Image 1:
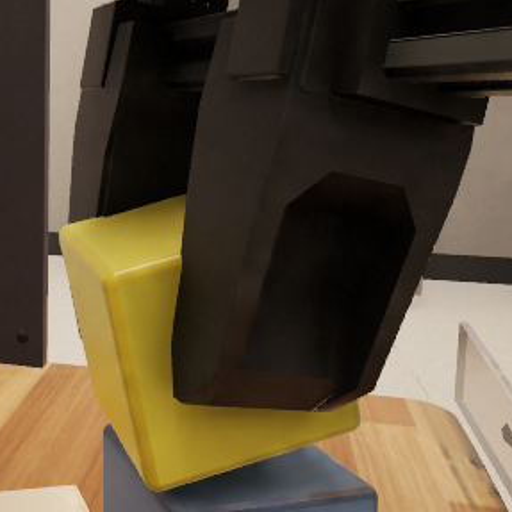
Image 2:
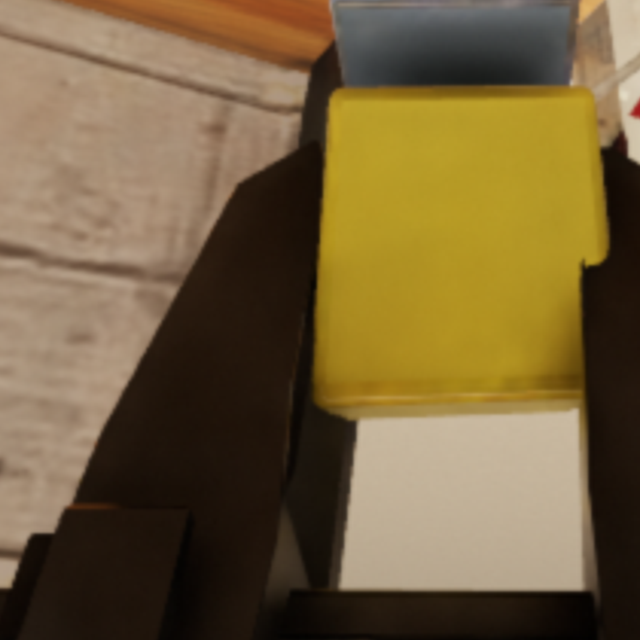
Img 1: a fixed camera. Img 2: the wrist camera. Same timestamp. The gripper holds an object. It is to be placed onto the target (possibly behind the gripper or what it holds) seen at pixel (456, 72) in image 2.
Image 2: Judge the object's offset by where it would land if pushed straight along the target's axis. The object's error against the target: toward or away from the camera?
Away

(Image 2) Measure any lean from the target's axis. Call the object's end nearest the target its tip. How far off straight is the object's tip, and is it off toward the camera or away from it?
13.7°, toward the camera

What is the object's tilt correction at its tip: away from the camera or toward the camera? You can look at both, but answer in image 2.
The tip needs 13.7° away from the camera.

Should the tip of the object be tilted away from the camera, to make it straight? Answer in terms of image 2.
Yes

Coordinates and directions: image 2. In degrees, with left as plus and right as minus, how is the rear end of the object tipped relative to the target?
-1.5°

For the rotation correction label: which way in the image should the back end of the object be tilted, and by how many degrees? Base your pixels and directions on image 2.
Left, 1.5°

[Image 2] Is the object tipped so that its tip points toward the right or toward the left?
Its tip points toward the left.
